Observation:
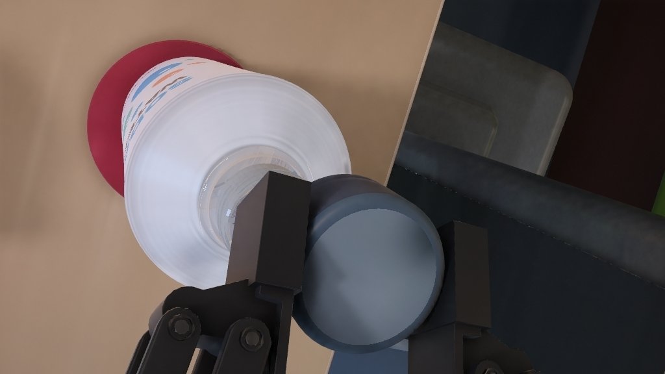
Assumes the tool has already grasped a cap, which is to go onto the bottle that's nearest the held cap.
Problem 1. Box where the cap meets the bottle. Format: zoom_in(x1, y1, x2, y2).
zoom_in(160, 54, 480, 374)
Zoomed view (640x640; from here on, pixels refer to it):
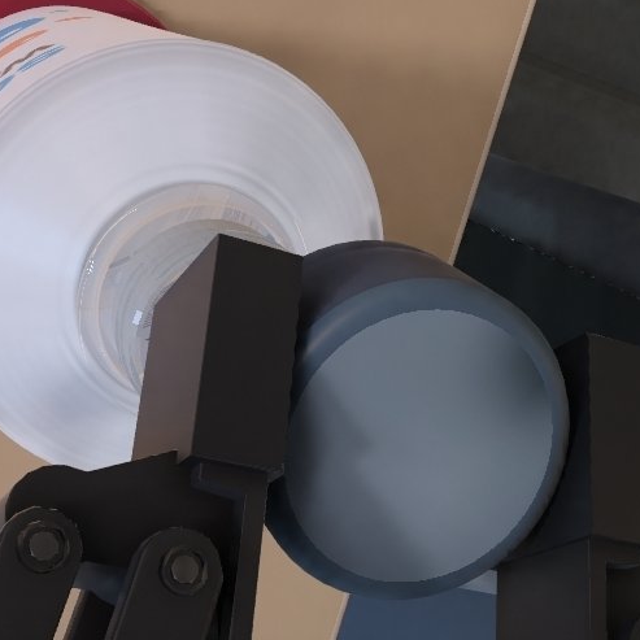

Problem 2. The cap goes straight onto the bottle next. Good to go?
No. Shift the cap 7 mm left and 2 mm down in the image. Then slide it straight on.
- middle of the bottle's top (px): [233, 344]
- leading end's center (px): [359, 388]
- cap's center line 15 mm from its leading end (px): [412, 438]
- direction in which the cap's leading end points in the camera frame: [-0.30, -0.21, 0.93]

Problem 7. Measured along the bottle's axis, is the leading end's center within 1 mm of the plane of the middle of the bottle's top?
no
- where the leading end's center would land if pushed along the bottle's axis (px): [291, 322]
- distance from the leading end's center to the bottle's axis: 7 mm
